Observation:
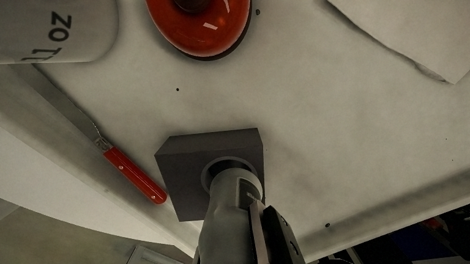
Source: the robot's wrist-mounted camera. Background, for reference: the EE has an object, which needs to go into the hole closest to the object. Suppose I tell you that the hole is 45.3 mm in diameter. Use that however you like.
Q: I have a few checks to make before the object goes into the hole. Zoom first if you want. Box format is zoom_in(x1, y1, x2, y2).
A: zoom_in(120, 74, 310, 264)
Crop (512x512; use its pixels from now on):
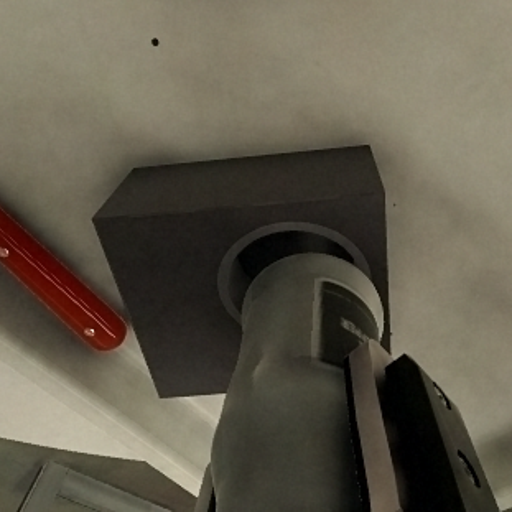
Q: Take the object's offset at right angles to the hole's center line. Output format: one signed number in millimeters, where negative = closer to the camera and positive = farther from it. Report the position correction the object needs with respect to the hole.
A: -2
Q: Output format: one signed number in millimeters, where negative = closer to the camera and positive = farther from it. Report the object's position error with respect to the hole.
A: 2
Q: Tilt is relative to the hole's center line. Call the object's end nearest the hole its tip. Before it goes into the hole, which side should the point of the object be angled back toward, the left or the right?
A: It should be angled back toward the left.
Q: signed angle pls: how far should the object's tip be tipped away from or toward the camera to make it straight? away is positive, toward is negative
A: -12°
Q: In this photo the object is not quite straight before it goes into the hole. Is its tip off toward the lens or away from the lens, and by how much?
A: Away from the lens, 12°
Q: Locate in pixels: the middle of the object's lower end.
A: [312, 315]
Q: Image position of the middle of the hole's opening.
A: [294, 286]
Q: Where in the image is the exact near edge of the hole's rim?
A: [294, 230]
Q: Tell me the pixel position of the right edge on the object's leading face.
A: [382, 318]
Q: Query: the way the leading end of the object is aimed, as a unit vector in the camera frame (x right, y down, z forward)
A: [0.04, -0.22, 0.97]
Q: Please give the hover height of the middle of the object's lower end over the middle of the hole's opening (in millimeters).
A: 11 mm
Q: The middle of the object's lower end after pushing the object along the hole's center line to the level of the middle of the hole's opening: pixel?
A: [312, 290]
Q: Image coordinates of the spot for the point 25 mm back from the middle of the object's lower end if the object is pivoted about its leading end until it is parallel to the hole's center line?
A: [313, 388]
